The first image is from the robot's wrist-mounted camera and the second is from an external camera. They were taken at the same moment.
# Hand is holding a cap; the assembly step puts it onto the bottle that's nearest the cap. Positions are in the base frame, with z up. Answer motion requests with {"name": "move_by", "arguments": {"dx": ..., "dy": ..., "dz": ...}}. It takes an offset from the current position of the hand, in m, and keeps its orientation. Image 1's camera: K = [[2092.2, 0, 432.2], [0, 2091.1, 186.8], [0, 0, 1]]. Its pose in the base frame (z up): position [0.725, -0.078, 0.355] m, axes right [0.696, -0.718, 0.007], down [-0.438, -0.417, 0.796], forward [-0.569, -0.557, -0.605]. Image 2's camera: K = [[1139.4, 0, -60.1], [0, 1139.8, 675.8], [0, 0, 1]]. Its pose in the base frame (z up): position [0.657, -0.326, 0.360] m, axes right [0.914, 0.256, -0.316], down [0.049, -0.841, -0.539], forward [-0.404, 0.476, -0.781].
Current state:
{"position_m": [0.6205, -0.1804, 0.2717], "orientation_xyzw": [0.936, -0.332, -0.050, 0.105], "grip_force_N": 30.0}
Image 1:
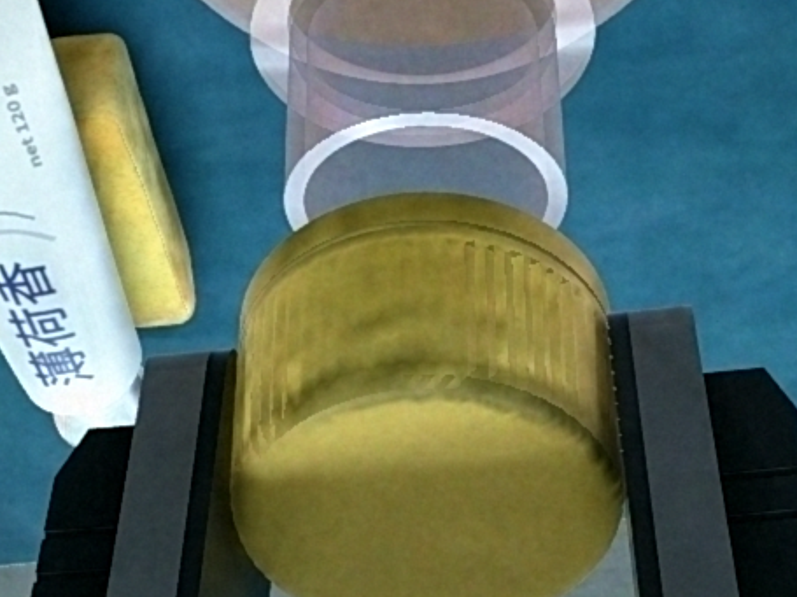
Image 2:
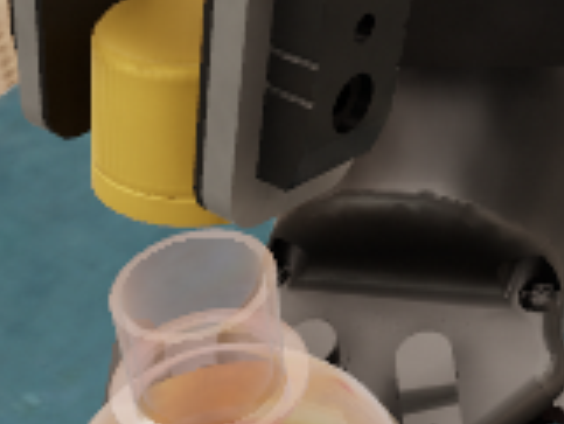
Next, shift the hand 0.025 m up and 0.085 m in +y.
{"name": "move_by", "arguments": {"dx": 0.0000, "dy": 0.0850, "dz": 0.0250}}
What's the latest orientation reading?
[0.936, -0.332, -0.050, 0.105]
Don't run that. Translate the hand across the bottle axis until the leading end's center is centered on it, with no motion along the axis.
{"name": "move_by", "arguments": {"dx": -0.0032, "dy": -0.0032, "dz": 0.0000}}
